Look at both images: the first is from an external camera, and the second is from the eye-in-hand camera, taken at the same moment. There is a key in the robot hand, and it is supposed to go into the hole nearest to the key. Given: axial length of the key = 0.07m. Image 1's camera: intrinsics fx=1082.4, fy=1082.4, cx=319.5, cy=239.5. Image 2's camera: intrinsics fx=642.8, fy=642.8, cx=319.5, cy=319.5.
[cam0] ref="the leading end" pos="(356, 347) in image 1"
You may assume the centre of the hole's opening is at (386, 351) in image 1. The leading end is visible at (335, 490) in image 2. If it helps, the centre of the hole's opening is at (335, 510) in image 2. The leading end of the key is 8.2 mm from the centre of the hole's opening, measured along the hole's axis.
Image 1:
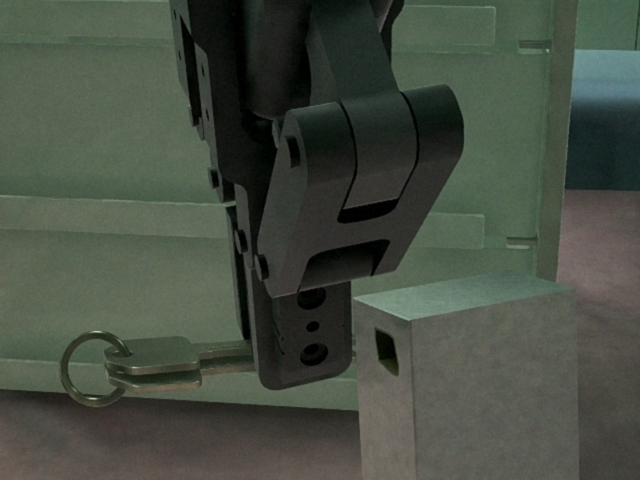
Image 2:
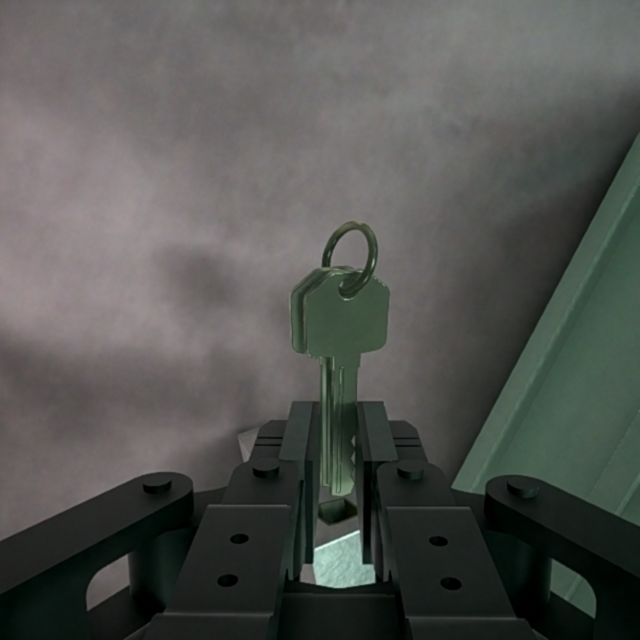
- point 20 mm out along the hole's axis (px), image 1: (313, 366)
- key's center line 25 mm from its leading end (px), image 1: (256, 355)
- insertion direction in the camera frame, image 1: [0.90, -0.13, 0.42]
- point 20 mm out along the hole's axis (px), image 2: (324, 447)
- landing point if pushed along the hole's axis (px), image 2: (340, 516)
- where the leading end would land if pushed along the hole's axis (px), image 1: (385, 341)
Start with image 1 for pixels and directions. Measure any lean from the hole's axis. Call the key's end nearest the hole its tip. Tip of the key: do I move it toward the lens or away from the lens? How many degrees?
Away from the lens, 6.0°
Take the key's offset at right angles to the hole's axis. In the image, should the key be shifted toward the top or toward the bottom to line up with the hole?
Toward the bottom
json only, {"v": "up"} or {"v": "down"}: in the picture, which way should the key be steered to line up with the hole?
{"v": "down"}
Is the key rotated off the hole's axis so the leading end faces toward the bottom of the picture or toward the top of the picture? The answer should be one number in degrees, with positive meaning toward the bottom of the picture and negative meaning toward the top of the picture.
6.2
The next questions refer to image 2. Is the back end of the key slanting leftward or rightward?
It slants rightward.
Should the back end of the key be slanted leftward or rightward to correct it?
It should be slanted leftward.
